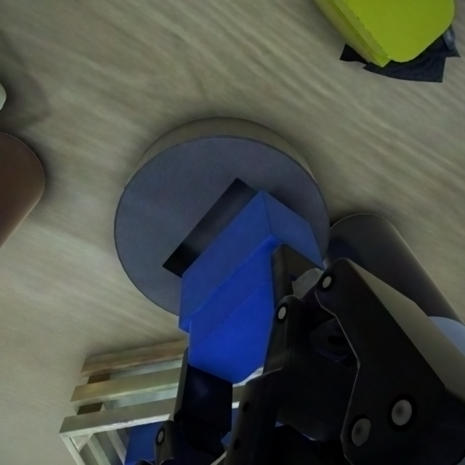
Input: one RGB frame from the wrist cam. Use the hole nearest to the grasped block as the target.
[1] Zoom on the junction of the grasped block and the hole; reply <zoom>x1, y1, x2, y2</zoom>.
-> <zoom>60, 140, 320, 400</zoom>
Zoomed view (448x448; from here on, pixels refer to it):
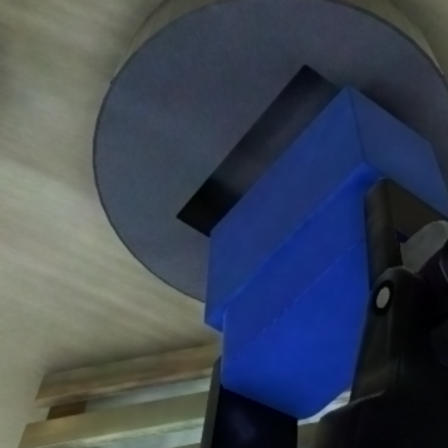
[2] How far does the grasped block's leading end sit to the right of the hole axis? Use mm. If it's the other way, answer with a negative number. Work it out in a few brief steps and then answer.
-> Leading end at (317,189), hole at (280,173)
Gap along the axis ≈ 11.1 mm
Pushed straight in, it lands at (315,170)
Its miss has a component of 34.7 px to the right
Scale that way ≈ 3.33 px/mm
Offset = 34.7 / 3.33 = 10.4 mm
Answer: 10.4
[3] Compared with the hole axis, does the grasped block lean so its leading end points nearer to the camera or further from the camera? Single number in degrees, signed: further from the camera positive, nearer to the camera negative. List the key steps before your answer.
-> Leading end at (317,189)
50 mm back along its center line: (331,311)
If it were straight, that would be at (328,300)
The difference has a component of 11.6 px further from the camera
At about 3.35 px/mm, that's 11.6 / 3.35 = 3.5 mm
Its back end leans asin(3.5 / 50) = 4° that way, so its leading end points nearer to the camera
Answer: -4
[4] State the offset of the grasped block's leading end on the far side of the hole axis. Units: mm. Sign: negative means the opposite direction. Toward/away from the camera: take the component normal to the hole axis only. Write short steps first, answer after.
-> Leading end at (317,189), hole at (280,173)
Gap along the axis ≈ 11.1 mm
Pushed straight in, it lands at (315,170)
Its miss has a component of 0.7 px nearer to the camera
Scale that way ≈ 2.88 px/mm
Offset = 0.7 / 2.88 = 0.2 mm
Answer: -0.2
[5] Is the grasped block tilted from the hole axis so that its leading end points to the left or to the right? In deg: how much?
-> Left, 1°
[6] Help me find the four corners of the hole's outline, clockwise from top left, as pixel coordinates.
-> (304,63), (391,126), (259,268), (175,217)
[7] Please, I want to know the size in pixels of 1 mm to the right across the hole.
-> 3.3
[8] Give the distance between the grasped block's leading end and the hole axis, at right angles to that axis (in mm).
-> 10.4 mm
